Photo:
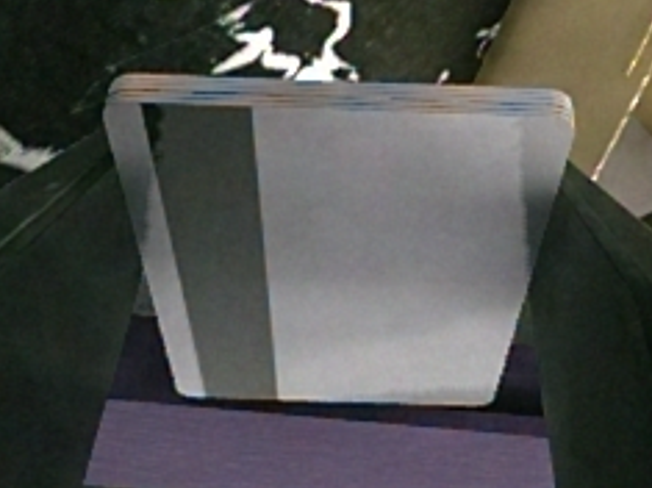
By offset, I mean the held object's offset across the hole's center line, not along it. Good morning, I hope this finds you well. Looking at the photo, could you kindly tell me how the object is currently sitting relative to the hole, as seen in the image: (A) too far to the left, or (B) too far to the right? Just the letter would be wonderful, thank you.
A
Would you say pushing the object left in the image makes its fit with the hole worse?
Yes
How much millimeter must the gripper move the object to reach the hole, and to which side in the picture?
13 mm to the right
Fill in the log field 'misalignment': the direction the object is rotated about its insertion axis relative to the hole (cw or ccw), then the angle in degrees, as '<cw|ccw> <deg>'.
ccw 5
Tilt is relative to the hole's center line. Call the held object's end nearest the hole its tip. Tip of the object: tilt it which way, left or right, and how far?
4° to the right
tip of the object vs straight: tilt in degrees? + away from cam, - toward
+4°
